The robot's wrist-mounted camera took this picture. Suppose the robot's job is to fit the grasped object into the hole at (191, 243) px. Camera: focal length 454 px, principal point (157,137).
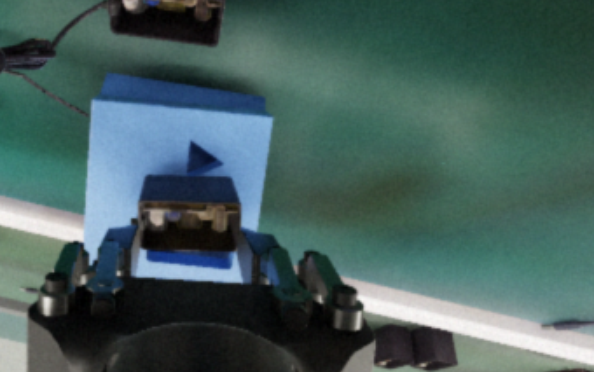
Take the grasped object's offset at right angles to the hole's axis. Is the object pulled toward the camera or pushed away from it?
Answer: pulled

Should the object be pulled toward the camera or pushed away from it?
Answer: pushed

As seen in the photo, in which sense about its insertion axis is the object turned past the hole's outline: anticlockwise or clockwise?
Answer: anticlockwise

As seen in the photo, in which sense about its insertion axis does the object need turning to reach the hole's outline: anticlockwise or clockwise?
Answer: clockwise
